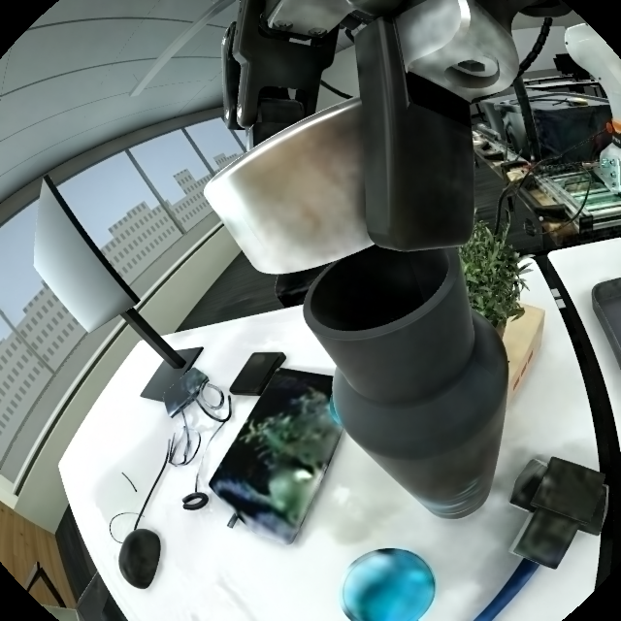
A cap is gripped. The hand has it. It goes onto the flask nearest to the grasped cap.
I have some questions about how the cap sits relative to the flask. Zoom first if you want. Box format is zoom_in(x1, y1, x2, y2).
zoom_in(210, 100, 520, 410)
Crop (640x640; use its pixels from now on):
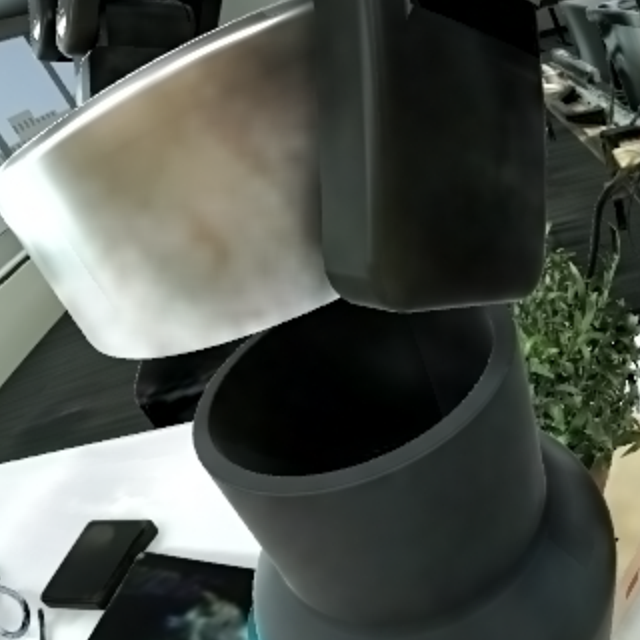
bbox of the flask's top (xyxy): [191, 269, 516, 494]
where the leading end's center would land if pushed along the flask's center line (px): (345, 350)
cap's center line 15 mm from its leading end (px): (228, 119)
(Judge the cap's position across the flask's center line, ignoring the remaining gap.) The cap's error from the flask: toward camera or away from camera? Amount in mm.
Away from camera, 2 mm.
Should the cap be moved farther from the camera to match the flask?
No
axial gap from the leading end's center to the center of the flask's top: 20 mm
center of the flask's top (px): (342, 360)
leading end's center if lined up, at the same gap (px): (279, 232)
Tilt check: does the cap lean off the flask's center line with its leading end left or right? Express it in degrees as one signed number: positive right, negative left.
-1
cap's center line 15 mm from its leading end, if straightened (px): (226, 119)
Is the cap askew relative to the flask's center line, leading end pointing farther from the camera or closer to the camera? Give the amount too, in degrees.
0°
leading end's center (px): (283, 224)
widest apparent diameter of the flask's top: 348 px
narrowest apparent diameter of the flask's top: 190 px
